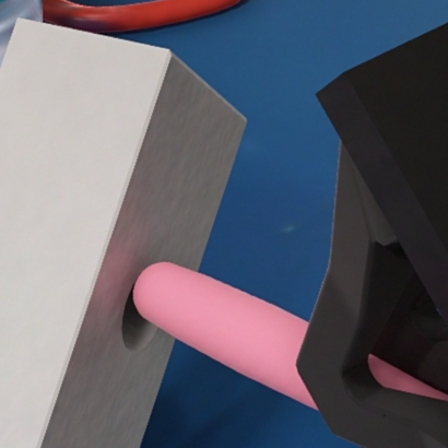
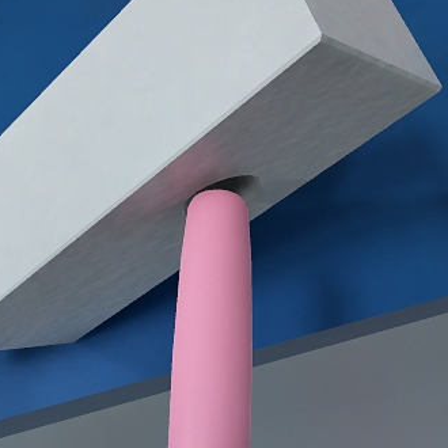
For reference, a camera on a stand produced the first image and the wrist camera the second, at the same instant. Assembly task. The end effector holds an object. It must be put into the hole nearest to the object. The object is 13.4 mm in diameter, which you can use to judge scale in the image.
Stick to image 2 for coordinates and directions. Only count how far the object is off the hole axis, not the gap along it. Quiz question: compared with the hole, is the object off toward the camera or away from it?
Toward it
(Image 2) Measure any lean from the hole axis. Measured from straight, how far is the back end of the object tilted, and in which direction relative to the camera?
12°, toward the camera
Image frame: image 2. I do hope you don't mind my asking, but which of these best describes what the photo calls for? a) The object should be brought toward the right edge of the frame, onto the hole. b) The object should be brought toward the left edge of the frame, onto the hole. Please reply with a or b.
a
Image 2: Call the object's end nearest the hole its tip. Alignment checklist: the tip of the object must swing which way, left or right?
left
